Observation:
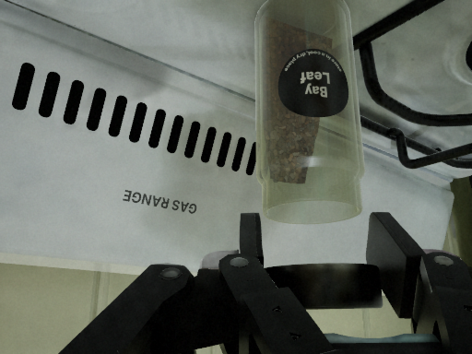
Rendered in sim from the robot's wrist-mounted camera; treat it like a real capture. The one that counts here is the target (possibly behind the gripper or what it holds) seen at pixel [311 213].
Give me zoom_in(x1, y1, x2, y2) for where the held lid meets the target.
zoom_in(210, 150, 390, 330)
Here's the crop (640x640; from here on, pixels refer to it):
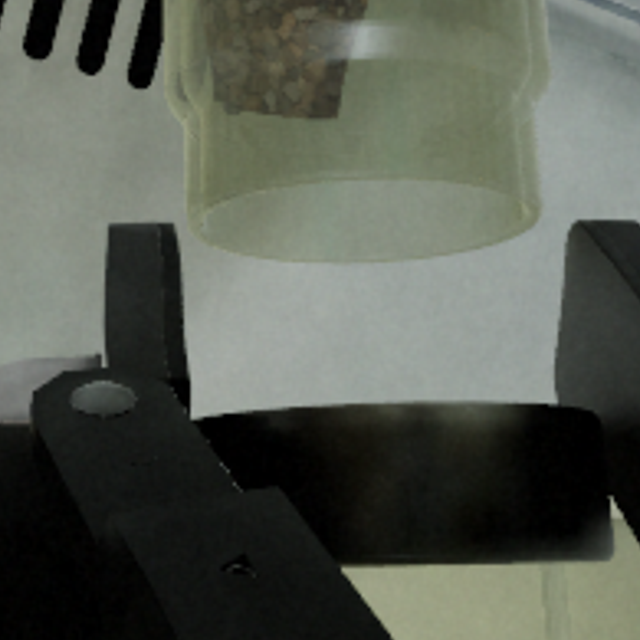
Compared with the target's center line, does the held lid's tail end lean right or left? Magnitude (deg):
right, 1°
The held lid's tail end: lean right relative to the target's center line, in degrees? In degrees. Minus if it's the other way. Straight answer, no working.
1
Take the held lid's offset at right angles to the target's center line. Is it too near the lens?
Yes
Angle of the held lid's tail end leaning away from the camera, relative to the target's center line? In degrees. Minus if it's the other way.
2
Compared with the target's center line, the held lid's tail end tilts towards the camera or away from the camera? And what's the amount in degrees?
away, 2°
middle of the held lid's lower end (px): [377, 422]
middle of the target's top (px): [362, 226]
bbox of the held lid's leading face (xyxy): [164, 399, 599, 439]
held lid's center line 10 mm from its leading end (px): [384, 524]
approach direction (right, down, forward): [0.01, -0.95, 0.32]
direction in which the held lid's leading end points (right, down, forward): [-0.02, -0.96, 0.29]
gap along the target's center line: 21 mm
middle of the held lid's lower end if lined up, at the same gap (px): [372, 426]
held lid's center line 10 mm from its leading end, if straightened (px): [382, 523]
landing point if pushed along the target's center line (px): [366, 219]
